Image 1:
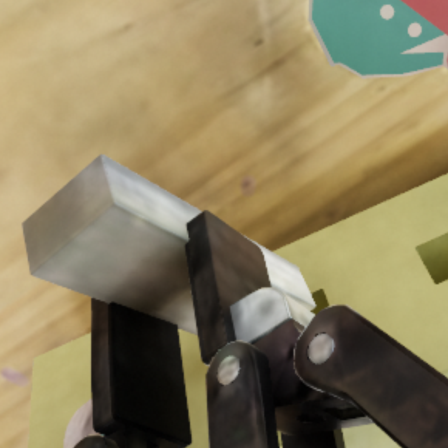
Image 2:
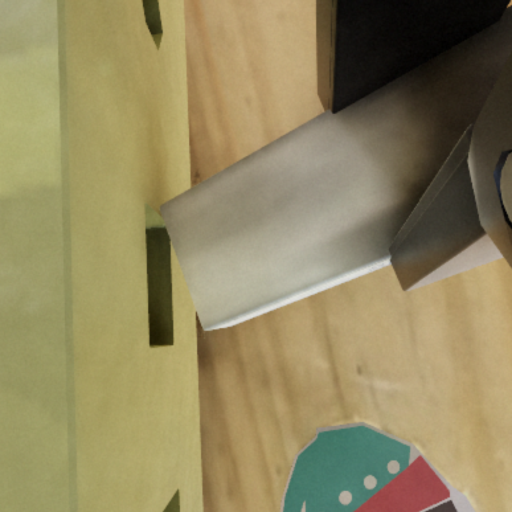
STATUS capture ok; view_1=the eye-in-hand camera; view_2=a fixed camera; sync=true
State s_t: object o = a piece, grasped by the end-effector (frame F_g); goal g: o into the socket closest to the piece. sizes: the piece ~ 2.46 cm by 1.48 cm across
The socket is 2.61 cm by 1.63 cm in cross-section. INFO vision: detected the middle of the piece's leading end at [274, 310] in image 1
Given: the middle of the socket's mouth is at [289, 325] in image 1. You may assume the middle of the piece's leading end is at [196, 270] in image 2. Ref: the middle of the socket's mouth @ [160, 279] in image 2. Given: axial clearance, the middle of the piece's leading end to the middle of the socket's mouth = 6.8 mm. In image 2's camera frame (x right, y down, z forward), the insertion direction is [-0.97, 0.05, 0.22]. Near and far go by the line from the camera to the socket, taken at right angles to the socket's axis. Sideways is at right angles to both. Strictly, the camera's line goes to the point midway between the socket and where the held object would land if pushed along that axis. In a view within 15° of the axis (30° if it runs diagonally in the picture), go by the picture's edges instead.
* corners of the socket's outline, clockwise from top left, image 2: [144, 201], [169, 224], [174, 345], [149, 348]
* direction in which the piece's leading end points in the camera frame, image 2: [-0.85, 0.35, 0.40]

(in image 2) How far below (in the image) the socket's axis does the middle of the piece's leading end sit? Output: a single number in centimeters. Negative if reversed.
-0.14

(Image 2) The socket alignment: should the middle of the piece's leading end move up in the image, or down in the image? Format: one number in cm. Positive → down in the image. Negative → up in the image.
0.14
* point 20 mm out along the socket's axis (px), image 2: [264, 272]

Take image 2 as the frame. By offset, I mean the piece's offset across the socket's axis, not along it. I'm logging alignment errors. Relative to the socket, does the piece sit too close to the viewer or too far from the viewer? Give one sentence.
It sits too far from the viewer.

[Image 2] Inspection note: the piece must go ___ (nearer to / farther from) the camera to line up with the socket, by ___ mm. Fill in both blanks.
Nearer to, 1.7 mm

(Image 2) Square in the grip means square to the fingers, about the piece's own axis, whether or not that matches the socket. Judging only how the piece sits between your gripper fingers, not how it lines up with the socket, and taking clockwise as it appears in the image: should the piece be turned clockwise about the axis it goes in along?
Yes

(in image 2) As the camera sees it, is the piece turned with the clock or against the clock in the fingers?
against

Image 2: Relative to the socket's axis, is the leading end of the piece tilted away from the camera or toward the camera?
away

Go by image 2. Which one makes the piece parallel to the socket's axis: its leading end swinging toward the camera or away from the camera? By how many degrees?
10° toward
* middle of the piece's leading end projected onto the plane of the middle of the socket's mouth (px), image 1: [283, 324]
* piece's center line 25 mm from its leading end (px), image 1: [220, 285]
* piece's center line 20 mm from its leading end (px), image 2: [292, 225]
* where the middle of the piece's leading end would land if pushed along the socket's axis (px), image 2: [162, 272]
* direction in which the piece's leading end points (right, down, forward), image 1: [0.51, 0.37, 0.77]

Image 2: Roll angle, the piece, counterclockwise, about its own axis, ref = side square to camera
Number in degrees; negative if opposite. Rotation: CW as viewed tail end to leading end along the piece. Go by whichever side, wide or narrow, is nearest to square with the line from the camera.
-13
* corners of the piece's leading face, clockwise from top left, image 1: [234, 314], [298, 266], [317, 306], [250, 355]

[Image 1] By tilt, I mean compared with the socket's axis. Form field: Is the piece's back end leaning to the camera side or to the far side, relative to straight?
The back end leans 10° to the camera side.

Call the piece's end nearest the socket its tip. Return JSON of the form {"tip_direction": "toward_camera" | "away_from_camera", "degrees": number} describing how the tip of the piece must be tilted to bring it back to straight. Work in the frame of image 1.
{"tip_direction": "toward_camera", "degrees": 10}
